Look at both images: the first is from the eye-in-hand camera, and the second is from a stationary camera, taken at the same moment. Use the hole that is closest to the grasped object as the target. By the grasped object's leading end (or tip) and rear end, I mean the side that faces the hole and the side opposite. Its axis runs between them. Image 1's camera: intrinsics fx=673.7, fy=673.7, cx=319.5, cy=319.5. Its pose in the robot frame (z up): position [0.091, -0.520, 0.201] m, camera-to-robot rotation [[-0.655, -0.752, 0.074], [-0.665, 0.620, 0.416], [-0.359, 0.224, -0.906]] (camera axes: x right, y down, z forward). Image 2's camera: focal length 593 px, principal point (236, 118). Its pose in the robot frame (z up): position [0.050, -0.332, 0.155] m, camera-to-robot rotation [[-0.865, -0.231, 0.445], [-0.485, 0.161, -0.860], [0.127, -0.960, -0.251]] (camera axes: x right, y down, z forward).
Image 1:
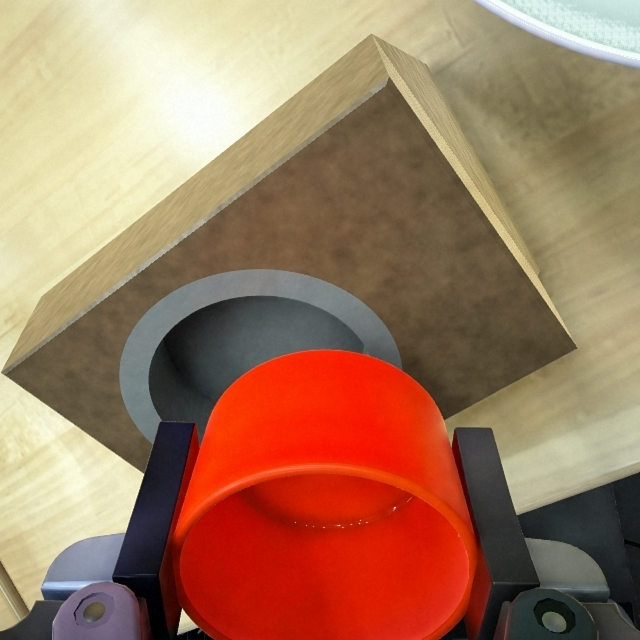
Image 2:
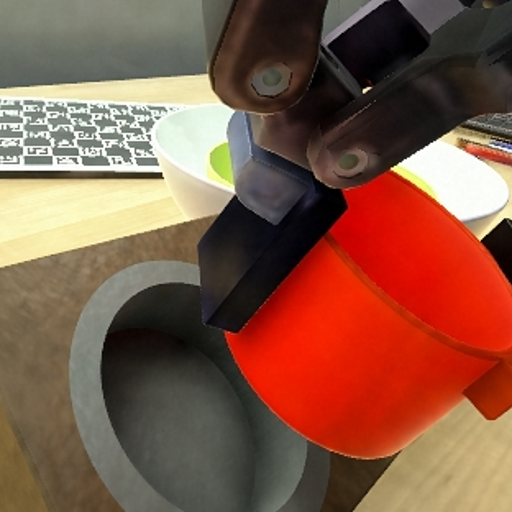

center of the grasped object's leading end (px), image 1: (325, 441)
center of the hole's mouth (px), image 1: (262, 389)
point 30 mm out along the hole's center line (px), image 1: (258, 487)
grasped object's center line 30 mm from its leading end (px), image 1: (323, 556)
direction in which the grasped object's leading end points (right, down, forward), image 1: [0.02, -0.52, 0.85]
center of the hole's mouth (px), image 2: (211, 386)
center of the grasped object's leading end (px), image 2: (314, 347)
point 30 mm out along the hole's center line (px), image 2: (292, 312)
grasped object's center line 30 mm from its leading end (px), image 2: (398, 256)
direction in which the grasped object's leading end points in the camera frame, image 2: [-0.50, 0.76, 0.41]
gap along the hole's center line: 20.0 mm
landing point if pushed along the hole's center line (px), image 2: (261, 391)
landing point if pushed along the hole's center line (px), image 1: (322, 380)
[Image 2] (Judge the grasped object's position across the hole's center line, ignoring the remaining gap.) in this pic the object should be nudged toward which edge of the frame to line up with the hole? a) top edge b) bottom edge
a
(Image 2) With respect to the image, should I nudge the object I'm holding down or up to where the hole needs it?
up
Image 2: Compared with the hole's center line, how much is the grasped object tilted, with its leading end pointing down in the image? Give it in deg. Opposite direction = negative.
+5.5
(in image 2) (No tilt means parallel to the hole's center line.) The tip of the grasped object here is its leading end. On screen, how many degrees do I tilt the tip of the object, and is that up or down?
5.5°, up
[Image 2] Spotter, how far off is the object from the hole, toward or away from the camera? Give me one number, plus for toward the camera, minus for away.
-12.0 mm
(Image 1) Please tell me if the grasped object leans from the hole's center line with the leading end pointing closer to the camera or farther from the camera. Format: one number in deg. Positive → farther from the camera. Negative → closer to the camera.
+4.2
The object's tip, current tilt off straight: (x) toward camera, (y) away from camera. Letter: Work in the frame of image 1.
y
